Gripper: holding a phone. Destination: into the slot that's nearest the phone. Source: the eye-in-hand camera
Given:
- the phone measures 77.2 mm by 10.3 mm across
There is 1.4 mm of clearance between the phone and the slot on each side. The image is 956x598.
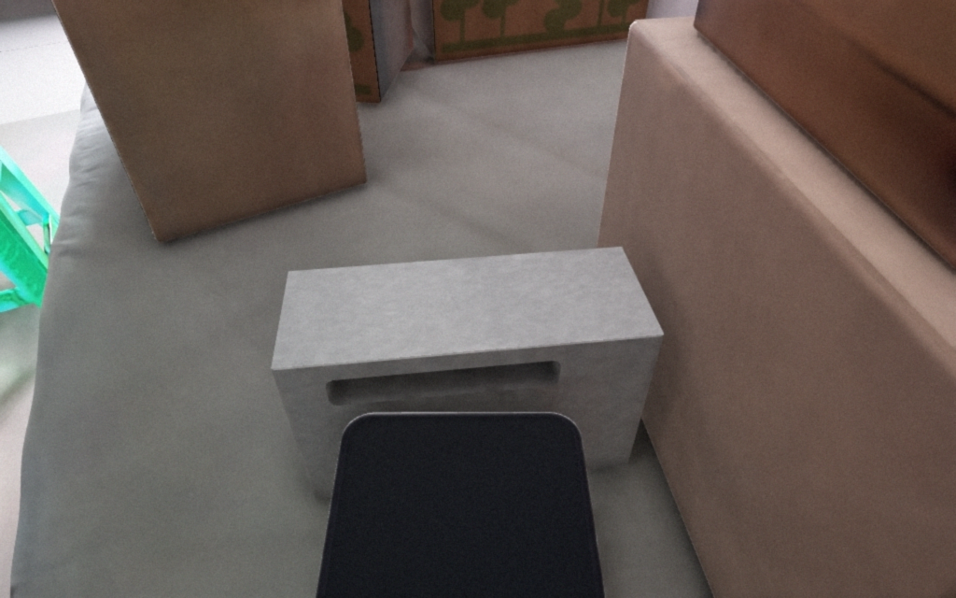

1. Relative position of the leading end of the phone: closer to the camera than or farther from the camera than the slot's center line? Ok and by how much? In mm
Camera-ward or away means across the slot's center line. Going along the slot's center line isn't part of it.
farther, 4.2 mm
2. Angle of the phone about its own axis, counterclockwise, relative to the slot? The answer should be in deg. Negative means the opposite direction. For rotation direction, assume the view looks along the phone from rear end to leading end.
-1
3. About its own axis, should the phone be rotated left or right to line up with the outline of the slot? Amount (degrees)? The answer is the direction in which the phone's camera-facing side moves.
left, 1°
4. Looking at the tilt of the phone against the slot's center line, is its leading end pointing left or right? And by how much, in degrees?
right, 6°
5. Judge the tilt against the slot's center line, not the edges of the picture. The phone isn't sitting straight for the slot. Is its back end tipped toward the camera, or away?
Away
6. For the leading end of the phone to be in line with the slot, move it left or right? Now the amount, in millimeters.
left, 4.3 mm
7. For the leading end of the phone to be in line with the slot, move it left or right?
left
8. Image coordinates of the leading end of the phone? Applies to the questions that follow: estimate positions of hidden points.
(462, 418)
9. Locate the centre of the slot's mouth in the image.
(445, 383)
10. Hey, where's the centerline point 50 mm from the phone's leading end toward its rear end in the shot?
(461, 572)
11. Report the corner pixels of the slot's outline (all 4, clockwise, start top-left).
(323, 381), (561, 359), (558, 385), (330, 406)
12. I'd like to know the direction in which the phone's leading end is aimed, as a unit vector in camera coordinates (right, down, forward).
[-0.01, -0.72, 0.69]
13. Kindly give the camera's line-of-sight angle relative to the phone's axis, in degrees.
57°
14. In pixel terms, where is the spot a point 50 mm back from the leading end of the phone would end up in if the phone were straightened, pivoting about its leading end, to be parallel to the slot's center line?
(479, 565)
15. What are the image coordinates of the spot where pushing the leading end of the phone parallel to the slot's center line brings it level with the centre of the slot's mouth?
(458, 389)
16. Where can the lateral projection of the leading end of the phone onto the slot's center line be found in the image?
(448, 411)
